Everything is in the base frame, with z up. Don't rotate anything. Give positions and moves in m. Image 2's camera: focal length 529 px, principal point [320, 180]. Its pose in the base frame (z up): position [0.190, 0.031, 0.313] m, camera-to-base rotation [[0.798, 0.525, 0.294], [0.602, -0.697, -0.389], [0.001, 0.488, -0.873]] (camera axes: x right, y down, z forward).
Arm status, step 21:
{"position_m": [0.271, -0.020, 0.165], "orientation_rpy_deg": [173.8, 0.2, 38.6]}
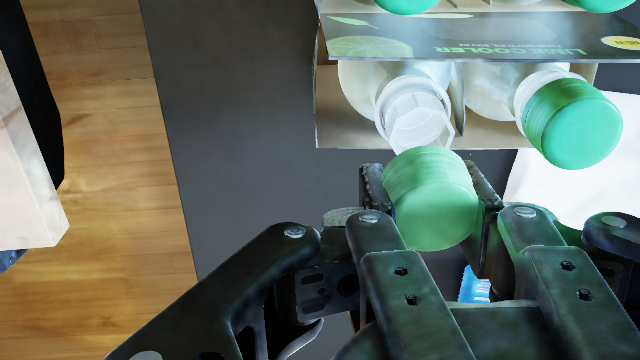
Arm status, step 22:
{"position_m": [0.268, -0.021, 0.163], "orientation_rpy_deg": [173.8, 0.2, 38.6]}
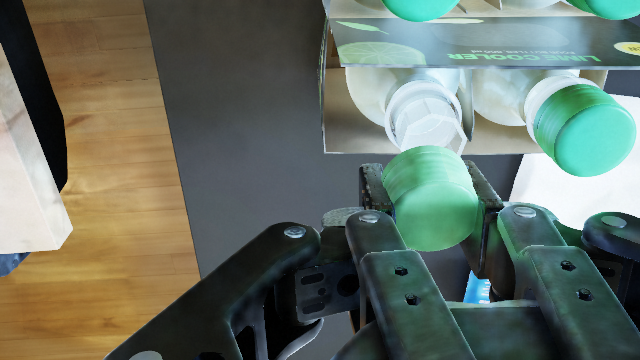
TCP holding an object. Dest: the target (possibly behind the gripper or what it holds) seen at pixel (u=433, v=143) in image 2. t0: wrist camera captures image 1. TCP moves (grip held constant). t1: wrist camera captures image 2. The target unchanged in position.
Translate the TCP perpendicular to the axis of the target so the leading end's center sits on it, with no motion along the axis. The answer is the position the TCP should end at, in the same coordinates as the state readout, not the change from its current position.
[0.268, -0.013, 0.163]
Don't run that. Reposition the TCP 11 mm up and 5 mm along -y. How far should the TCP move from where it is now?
[0.000, -0.005, 0.011]
